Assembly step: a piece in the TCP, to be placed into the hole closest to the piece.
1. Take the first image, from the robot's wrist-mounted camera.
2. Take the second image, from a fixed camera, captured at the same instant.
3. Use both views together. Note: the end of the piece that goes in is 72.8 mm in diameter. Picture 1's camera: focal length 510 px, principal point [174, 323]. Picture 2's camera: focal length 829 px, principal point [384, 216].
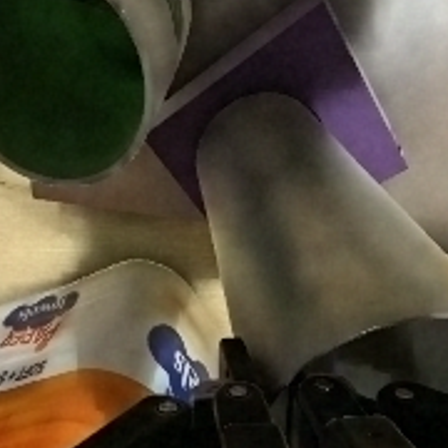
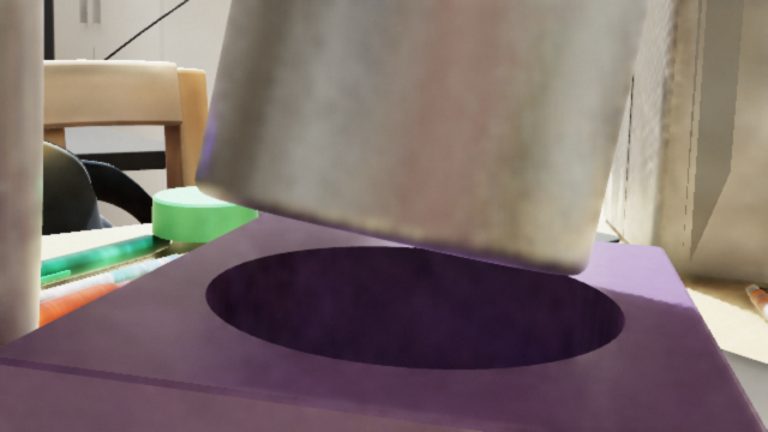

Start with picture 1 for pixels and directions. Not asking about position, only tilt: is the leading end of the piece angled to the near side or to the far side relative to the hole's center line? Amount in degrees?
1° to the far side
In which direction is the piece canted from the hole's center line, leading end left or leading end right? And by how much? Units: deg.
14° left
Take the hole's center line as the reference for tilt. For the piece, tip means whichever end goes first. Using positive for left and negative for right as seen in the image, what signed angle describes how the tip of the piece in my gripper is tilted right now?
14°
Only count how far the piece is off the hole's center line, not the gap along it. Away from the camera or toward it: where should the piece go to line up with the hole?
Away from it
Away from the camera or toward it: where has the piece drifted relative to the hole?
Toward it
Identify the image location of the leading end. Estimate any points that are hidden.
[258, 157]
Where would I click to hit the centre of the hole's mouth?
[262, 157]
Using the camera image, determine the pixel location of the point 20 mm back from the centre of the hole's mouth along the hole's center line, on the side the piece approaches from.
[261, 172]
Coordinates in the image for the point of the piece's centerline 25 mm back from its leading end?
[267, 175]
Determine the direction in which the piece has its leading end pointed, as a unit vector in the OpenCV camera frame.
[-0.08, -0.64, 0.76]
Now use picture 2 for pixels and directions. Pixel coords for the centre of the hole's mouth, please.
[413, 293]
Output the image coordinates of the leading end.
[388, 234]
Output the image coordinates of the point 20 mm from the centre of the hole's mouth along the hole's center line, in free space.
[420, 186]
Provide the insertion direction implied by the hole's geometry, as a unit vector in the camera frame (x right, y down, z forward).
[-0.05, 0.98, 0.19]
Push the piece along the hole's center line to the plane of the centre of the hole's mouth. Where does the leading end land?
[385, 289]
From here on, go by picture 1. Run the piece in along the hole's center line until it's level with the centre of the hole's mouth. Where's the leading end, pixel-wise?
[258, 149]
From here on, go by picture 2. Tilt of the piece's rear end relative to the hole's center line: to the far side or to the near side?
Far side
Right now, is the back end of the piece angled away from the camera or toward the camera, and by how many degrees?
Away from the camera, 11 degrees
